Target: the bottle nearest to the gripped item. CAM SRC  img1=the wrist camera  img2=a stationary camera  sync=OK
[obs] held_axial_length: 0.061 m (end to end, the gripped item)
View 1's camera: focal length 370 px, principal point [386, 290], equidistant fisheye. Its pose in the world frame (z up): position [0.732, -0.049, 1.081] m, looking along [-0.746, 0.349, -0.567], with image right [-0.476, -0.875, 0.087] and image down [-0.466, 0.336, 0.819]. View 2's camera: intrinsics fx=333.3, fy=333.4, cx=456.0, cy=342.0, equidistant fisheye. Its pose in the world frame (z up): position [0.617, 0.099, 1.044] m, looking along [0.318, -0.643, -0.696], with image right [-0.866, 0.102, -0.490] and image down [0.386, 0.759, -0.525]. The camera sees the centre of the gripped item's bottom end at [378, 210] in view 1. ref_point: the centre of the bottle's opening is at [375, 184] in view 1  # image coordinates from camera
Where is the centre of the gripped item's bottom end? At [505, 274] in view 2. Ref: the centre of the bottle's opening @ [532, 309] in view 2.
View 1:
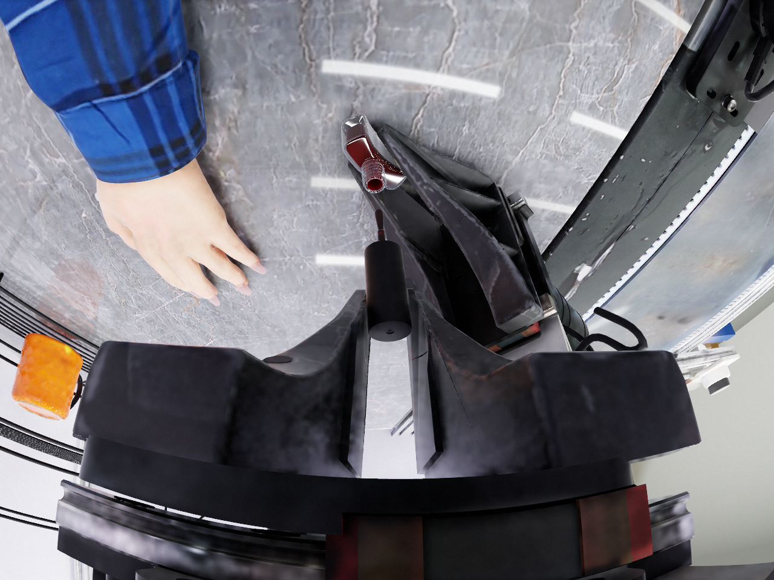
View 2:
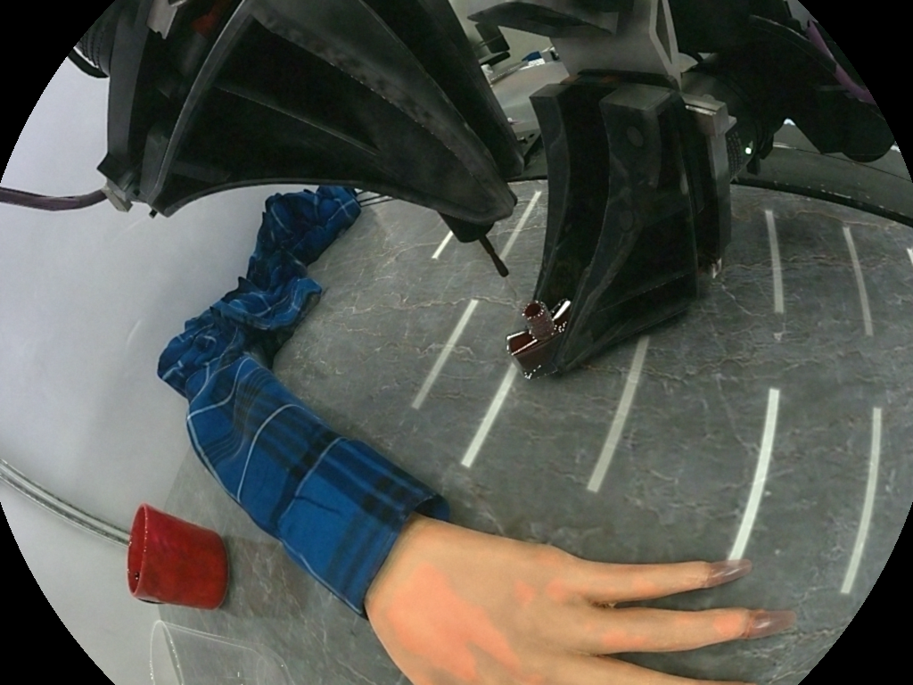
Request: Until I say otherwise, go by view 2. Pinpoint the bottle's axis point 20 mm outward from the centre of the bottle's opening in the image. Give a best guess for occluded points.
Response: [515, 279]
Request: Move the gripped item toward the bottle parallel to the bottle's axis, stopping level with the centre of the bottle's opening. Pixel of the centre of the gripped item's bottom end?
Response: [525, 309]
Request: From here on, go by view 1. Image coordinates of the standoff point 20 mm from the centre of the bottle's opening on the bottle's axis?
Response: [377, 212]
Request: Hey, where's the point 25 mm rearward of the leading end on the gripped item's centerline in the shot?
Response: [382, 253]
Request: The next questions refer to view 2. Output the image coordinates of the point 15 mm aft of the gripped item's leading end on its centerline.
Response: [488, 248]
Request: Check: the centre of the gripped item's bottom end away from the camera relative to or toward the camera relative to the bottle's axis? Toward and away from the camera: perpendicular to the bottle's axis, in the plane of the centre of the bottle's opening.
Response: Away
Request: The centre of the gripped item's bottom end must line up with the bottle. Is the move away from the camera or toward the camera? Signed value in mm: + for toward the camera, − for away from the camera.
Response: 2.2
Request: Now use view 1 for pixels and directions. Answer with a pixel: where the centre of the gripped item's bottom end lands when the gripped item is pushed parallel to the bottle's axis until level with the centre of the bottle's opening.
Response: [375, 179]
